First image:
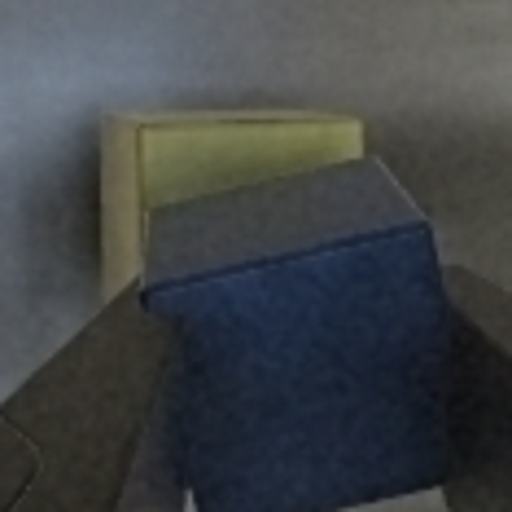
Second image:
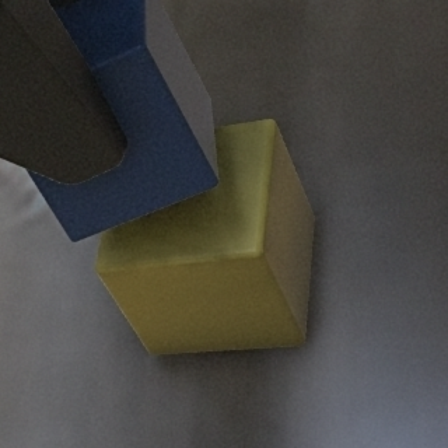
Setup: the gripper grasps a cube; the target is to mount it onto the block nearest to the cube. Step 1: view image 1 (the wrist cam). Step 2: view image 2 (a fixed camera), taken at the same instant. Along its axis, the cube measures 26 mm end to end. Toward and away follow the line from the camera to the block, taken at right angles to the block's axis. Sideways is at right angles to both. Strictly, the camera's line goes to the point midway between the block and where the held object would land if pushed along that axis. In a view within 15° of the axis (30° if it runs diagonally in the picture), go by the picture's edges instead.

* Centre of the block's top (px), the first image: (255, 239)
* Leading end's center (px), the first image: (285, 284)
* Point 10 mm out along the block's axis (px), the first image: (283, 253)
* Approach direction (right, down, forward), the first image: [-0.24, -0.03, 0.97]
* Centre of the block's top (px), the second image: (183, 192)
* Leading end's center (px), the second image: (143, 170)
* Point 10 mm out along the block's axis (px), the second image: (163, 153)
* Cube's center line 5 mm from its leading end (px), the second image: (129, 146)
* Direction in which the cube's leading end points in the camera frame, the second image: [0.52, 0.70, 0.48]
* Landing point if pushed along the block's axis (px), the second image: (159, 200)
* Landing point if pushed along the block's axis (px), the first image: (264, 271)
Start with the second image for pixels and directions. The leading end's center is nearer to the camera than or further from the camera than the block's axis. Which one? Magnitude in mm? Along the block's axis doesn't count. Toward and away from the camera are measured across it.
0.9 mm further
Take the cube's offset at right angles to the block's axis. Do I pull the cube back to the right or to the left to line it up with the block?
right
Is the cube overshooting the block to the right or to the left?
left
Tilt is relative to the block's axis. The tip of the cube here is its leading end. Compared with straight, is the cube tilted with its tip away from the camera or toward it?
It's tilted with its tip toward the camera.
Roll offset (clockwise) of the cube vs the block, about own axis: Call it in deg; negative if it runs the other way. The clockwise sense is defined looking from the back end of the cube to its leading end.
-14
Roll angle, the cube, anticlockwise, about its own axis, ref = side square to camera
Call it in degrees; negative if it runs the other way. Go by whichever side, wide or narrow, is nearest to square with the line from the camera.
-15
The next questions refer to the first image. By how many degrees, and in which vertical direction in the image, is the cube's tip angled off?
14° up
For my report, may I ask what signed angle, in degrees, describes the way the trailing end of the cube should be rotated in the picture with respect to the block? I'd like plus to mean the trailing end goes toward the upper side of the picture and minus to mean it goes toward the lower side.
+14°
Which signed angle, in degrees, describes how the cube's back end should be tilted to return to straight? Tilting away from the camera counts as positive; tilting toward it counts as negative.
+7°
